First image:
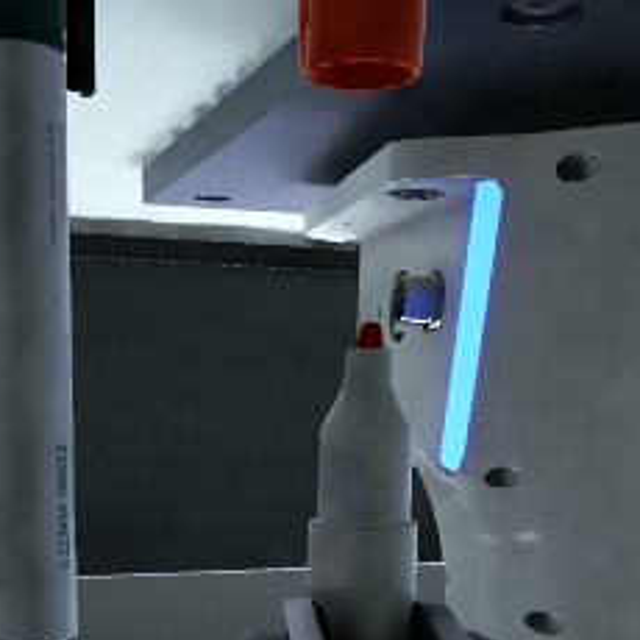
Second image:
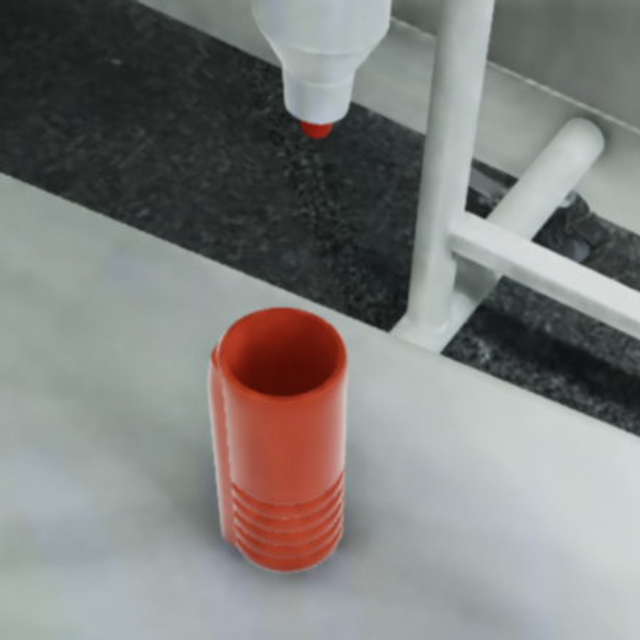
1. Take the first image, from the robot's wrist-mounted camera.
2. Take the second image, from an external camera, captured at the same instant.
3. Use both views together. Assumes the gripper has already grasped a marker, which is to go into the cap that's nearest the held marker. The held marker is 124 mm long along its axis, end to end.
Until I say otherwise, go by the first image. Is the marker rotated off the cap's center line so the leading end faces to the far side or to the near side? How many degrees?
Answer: far side, 4°
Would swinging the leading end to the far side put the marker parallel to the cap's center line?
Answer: no
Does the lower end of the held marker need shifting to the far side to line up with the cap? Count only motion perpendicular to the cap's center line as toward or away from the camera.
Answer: yes
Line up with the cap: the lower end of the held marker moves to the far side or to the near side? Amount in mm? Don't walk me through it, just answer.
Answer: far side, 5 mm
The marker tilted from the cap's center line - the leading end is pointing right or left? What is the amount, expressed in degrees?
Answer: left, 1°
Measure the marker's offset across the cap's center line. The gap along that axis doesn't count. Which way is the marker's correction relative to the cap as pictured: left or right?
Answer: Left
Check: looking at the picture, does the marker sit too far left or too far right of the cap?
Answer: Too far right
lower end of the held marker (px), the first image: [371, 321]
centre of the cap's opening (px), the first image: [362, 75]
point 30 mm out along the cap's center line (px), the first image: [350, 295]
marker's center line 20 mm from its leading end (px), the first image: [365, 456]
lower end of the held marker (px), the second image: [315, 134]
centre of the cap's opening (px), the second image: [282, 353]
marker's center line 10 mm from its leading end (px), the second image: [318, 61]
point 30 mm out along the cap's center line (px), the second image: [281, 187]
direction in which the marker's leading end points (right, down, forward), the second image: [-0.21, 0.64, 0.74]
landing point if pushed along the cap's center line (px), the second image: [311, 327]
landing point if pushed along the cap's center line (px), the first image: [386, 64]
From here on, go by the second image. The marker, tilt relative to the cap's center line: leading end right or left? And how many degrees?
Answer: left, 1°
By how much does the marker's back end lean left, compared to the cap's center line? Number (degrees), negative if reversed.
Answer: -1
